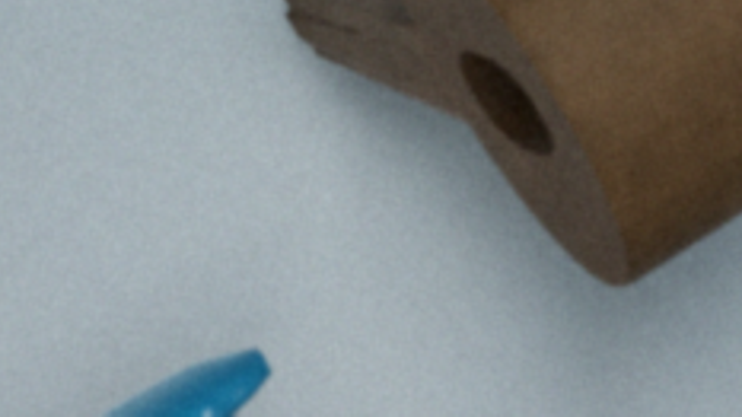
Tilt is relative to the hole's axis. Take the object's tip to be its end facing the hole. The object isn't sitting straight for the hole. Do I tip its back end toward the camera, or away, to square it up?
Toward
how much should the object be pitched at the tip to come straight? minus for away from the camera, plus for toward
-4°
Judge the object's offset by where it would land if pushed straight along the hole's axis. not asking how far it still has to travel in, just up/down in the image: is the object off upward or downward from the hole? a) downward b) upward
a
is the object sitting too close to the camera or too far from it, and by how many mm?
too close to the camera, 5.5 mm
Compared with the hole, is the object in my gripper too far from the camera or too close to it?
It's too close to the camera.
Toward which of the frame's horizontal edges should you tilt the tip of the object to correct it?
Toward the top edge
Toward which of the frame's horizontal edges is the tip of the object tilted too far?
Toward the bottom edge
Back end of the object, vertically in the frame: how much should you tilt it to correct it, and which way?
3°, down
